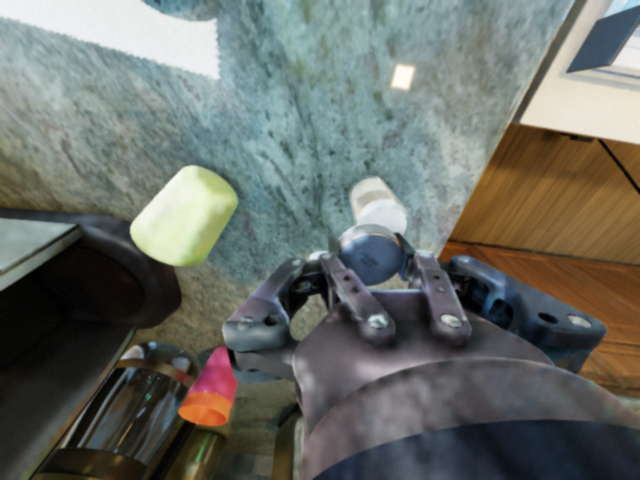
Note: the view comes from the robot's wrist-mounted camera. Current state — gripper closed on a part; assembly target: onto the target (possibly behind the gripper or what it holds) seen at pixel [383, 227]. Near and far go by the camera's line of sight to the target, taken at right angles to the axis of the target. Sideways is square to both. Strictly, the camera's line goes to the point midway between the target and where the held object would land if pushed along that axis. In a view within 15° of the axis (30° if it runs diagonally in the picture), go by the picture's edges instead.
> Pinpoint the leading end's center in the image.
(366, 250)
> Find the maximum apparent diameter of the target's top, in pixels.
51 px
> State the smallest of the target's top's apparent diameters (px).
42 px
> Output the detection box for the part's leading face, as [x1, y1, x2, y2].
[335, 222, 397, 274]
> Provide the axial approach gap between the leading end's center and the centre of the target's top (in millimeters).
22.6 mm
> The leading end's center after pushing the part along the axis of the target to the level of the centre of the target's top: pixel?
(362, 235)
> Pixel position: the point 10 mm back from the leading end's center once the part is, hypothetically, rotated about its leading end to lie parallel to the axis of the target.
(368, 258)
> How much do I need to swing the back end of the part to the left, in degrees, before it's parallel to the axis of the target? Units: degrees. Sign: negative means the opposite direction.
1
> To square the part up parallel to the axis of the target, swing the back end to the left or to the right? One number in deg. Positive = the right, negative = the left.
-1
